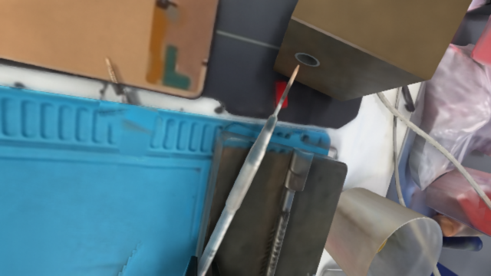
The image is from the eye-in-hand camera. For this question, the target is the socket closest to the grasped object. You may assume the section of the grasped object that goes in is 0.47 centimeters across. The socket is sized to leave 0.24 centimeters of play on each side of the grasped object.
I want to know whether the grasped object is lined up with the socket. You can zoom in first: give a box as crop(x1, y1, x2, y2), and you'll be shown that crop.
crop(240, 20, 360, 140)
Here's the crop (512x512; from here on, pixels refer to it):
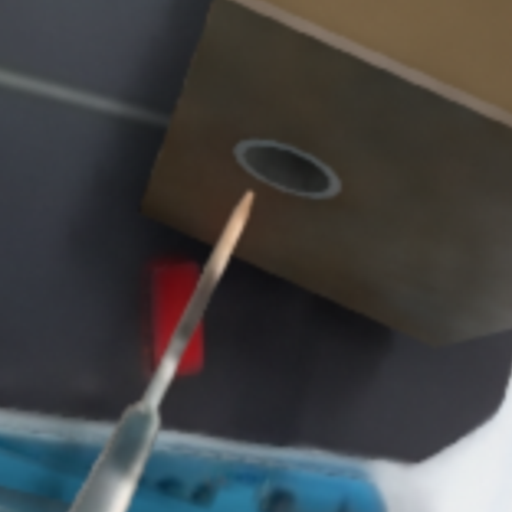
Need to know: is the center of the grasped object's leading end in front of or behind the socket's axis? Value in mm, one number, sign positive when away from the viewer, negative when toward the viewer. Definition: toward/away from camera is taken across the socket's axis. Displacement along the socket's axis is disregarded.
-4.0
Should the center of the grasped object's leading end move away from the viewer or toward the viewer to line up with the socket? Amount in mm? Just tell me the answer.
4.0 mm away
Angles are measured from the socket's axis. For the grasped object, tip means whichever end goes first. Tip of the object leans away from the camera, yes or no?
No
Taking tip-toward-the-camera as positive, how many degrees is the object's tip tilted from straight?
4 degrees
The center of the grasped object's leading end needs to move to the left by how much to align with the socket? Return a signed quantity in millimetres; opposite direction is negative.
-2.3
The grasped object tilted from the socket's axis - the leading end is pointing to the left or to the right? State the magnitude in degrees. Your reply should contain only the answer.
0°
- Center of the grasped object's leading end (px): (251, 191)
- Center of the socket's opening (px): (286, 169)
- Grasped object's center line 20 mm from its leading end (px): (164, 373)
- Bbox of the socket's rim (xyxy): [244, 145, 330, 192]
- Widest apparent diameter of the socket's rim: 91 px
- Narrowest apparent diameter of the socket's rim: 35 px
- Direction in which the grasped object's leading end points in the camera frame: [0.41, -0.90, -0.15]
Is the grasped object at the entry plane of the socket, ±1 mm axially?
No
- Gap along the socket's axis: 4.8 mm
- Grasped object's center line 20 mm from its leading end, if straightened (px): (165, 373)
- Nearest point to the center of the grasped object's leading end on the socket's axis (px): (266, 212)
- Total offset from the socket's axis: 4.6 mm
